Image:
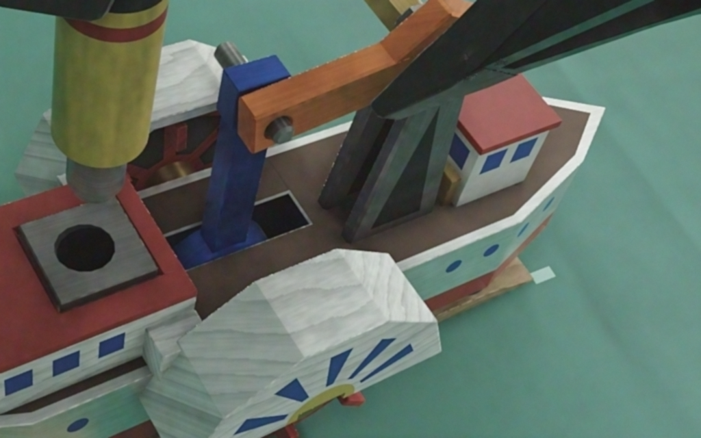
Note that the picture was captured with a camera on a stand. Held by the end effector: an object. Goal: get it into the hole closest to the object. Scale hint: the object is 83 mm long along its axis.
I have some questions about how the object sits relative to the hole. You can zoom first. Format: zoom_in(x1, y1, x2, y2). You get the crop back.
zoom_in(0, 20, 310, 330)
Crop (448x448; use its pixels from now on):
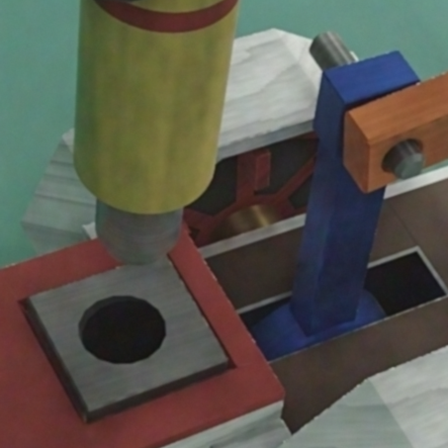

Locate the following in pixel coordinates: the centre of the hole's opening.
(122, 329)

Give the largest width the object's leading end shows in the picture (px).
77 px

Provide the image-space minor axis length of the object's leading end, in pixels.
60 px

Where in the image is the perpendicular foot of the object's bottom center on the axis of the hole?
(124, 276)

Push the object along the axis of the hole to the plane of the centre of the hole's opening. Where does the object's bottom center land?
(134, 291)

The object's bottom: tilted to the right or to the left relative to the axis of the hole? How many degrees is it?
left, 2°

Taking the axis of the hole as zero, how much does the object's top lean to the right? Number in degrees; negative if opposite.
2

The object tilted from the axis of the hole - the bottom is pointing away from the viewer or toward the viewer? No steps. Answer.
away

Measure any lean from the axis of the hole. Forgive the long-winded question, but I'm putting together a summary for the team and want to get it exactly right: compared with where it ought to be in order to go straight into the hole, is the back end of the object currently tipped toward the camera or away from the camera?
Toward

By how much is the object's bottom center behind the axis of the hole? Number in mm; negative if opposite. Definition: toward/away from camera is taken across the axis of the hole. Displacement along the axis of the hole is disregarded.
8.4

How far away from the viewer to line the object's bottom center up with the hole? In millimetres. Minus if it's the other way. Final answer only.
-8.4

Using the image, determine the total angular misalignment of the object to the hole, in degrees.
3°
